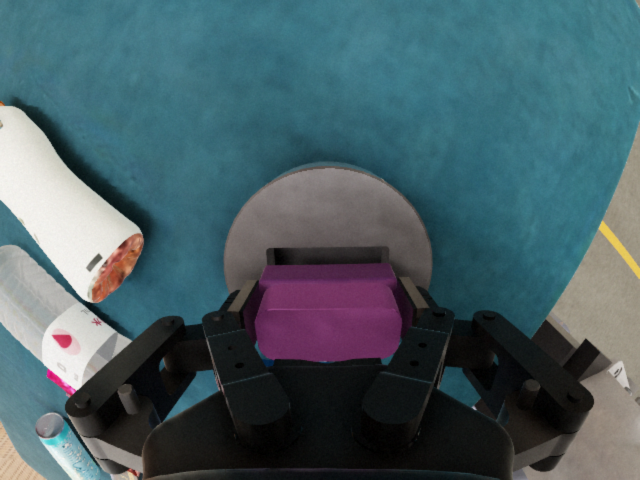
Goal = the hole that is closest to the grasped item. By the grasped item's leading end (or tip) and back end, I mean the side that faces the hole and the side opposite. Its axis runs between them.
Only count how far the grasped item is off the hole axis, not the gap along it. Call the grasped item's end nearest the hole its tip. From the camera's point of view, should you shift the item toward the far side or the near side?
The near side

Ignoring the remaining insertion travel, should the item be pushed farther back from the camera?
No.

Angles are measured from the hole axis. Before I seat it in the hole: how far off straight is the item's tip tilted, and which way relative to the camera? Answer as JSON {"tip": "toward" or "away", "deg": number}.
{"tip": "toward", "deg": 3}

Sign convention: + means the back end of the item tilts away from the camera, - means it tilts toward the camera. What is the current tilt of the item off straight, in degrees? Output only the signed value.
+3

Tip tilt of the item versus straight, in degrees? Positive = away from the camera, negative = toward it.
-3°
